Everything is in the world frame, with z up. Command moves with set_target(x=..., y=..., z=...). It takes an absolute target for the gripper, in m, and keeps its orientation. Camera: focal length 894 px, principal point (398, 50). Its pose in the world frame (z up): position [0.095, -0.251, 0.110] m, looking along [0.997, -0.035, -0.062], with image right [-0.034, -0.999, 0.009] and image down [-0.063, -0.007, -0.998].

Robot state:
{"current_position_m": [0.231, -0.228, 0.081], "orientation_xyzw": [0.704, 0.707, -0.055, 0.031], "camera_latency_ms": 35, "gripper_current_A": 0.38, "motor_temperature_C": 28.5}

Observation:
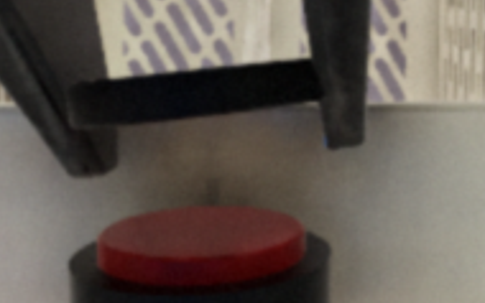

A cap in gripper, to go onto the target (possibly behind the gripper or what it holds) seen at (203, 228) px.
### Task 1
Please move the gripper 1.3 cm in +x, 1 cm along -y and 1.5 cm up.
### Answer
set_target(x=0.244, y=-0.238, z=0.096)
